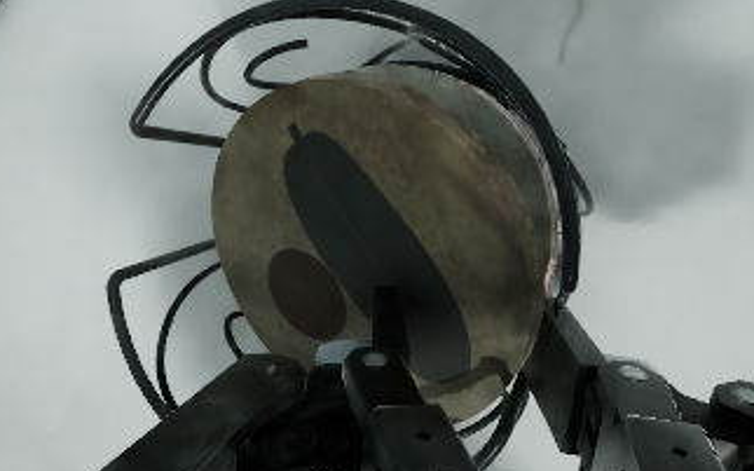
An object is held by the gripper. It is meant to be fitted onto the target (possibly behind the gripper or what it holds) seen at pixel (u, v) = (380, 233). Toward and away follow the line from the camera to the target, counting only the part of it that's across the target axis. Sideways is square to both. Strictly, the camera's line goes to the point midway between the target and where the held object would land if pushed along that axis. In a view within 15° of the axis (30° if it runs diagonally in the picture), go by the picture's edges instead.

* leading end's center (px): (367, 256)
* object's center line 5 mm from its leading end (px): (357, 264)
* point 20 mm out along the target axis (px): (359, 243)
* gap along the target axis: 20.7 mm
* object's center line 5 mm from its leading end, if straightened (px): (361, 259)
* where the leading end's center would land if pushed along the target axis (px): (388, 245)
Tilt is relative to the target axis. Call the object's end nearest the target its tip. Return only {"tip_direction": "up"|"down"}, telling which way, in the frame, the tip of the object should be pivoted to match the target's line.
{"tip_direction": "down"}
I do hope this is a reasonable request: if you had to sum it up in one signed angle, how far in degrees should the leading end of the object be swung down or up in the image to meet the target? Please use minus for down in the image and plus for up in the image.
-6°
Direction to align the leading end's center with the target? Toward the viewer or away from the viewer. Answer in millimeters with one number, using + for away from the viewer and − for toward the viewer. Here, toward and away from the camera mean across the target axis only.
0.5
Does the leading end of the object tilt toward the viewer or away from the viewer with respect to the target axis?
toward
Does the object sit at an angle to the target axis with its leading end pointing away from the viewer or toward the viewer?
toward
